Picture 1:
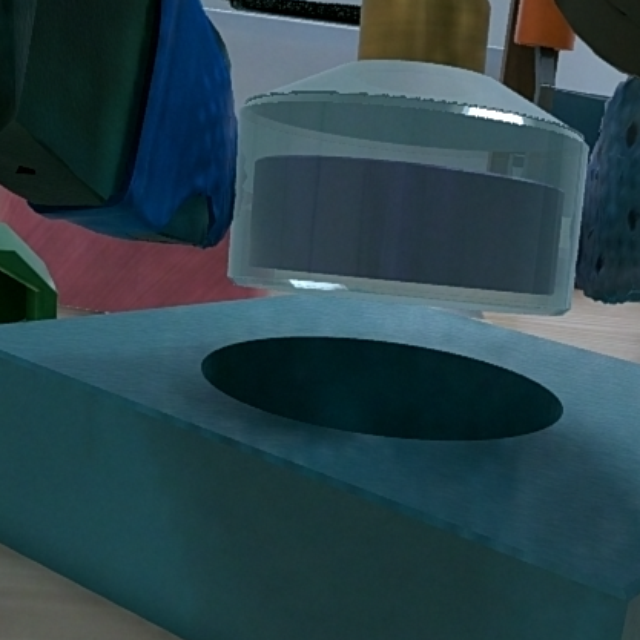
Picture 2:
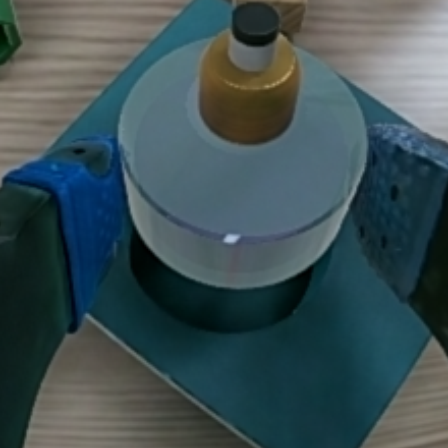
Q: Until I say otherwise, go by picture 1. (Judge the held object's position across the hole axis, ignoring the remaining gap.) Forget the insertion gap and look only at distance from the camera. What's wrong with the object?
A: Too far from the camera.
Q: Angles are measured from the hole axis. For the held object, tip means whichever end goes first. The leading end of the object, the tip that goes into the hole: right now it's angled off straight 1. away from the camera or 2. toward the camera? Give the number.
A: 2
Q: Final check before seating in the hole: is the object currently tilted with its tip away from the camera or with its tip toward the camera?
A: It is tilted with its tip 9° toward the camera.
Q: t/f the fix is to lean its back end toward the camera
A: true
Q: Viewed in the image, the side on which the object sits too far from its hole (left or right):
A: Right
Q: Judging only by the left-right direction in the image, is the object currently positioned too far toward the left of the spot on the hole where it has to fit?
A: No
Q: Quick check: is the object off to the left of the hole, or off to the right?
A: It's off to the right.
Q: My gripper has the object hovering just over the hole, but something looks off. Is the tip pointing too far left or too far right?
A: Too far right.
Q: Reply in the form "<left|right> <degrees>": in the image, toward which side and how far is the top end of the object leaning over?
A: left 2
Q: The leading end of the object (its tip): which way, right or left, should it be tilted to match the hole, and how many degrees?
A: Left, 2°
